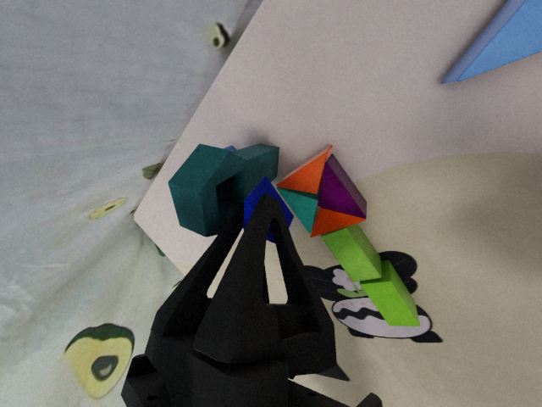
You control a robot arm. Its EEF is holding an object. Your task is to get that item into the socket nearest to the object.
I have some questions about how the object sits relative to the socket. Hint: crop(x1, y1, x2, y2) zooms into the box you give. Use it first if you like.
crop(200, 120, 320, 240)
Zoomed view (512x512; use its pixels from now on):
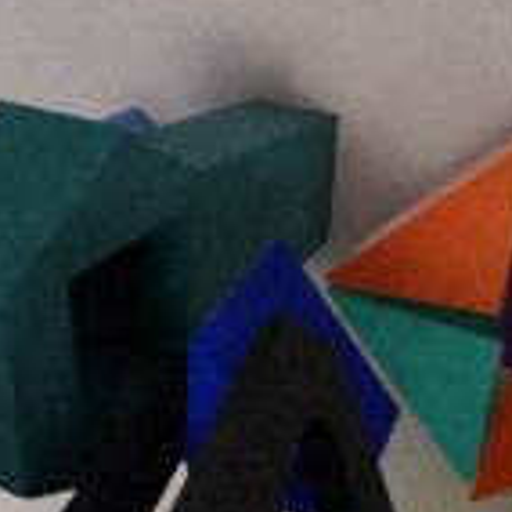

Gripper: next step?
Swing the object's tail end 3.7 deg up in the image and 7.6 deg towards the camera, pivoting on its leading end. Roll it 8.0 deg clockwise, as seen from its tail end. Shift the object 2.3 mm towards the camera. Then slide it straight in.
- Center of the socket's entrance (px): [137, 324]
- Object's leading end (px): [230, 352]
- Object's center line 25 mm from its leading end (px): [379, 411]
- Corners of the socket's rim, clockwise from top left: [65, 280], [186, 210], [189, 356], [85, 446]
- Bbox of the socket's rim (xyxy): [65, 210, 189, 446]
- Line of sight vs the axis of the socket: 58.1 deg
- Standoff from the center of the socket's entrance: 15.9 mm
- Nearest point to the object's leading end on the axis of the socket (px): [223, 352]
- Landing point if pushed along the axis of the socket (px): [145, 325]
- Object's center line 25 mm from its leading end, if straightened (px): [379, 400]
